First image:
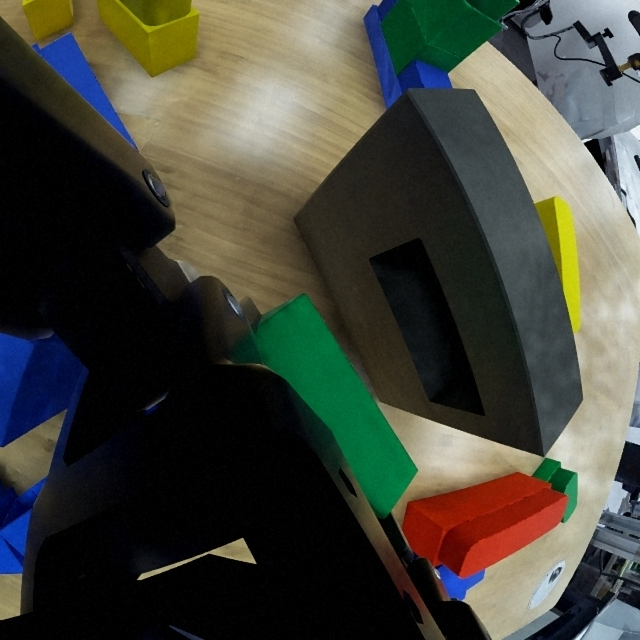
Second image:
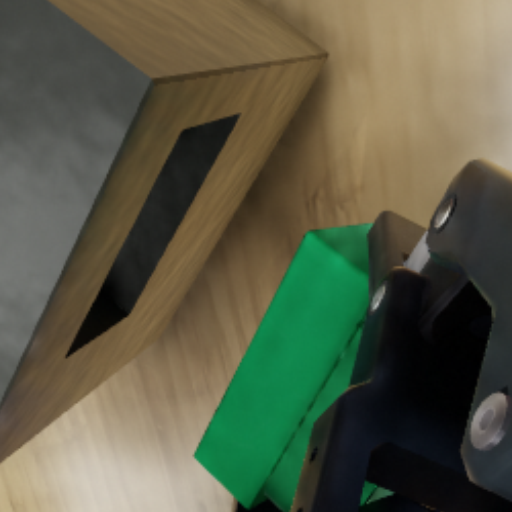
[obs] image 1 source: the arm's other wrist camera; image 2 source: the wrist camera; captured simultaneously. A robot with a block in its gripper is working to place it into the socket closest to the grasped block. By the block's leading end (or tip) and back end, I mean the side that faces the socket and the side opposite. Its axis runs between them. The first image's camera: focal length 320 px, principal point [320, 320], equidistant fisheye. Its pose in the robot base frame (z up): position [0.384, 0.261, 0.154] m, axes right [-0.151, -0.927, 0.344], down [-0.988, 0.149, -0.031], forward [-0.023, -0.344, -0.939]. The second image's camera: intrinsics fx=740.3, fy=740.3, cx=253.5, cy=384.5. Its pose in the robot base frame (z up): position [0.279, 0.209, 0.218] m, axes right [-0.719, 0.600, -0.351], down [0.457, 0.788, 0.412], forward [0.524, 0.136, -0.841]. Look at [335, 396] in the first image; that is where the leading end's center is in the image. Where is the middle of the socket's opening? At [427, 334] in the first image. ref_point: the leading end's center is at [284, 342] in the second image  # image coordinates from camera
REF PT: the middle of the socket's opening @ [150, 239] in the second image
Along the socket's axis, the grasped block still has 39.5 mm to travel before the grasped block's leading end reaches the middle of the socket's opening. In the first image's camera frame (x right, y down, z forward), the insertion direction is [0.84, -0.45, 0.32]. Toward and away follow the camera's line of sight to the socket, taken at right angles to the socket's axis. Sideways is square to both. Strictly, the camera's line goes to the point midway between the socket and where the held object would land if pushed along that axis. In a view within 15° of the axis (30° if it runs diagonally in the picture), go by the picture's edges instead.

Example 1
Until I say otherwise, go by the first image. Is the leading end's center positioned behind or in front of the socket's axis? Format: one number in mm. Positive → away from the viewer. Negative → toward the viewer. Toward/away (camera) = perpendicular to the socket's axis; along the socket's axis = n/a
-0.6
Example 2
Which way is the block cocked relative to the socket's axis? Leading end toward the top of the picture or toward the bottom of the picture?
up
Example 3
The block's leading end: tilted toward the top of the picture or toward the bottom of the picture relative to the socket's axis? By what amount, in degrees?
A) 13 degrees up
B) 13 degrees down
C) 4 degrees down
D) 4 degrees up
A
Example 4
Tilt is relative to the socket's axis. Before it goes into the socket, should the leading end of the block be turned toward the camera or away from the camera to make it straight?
toward
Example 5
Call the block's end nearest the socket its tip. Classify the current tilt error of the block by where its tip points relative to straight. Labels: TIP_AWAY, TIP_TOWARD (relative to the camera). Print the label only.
TIP_AWAY
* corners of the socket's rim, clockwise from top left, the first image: [368, 258], [419, 237], [485, 416], [429, 401]
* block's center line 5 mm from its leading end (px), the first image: [324, 407]
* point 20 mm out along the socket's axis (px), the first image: [384, 363]
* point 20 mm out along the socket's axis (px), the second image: [218, 290]
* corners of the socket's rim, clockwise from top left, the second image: [181, 130], [242, 112], [129, 315], [63, 360]
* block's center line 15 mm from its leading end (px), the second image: [331, 383]
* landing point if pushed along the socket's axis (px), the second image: [149, 239]
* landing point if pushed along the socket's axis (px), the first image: [428, 334]
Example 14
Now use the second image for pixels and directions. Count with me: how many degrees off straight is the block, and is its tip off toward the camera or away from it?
19 degrees, away from the camera.
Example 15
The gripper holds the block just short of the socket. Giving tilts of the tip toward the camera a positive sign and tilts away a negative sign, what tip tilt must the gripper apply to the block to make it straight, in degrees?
+19°
